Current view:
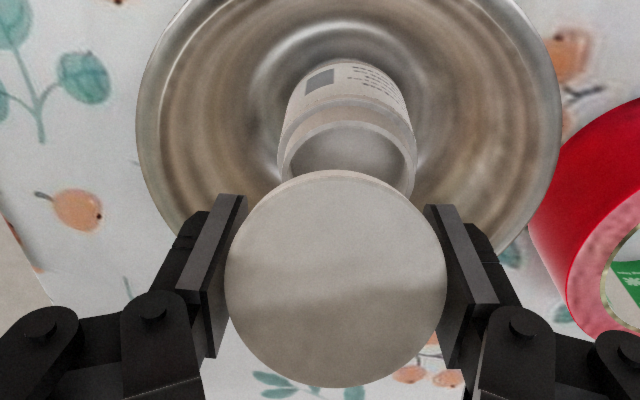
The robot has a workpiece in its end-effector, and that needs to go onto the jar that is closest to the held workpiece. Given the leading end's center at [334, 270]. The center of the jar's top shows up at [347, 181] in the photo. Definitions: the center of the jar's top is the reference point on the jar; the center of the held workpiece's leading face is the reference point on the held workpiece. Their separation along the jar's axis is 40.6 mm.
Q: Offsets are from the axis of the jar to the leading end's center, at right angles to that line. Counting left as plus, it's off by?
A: 4.0 mm
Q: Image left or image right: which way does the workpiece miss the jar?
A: Image left
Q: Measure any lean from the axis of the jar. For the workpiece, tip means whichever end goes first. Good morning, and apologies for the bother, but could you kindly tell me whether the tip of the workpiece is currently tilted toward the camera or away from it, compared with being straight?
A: Away
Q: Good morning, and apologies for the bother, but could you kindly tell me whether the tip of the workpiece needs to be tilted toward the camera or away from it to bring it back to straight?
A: Toward
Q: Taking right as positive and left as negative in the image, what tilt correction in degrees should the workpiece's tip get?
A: 2°
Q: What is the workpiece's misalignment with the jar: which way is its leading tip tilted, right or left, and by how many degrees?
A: Left, 2 degrees
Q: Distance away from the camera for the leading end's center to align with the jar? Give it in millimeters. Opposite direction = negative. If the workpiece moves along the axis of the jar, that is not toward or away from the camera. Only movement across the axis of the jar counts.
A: -0.5
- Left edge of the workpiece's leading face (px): [233, 271]
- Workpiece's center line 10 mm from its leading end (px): [335, 284]
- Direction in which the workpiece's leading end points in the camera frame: [0.00, -0.18, 0.98]
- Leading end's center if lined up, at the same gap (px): [349, 268]
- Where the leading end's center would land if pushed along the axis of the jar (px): [335, 183]
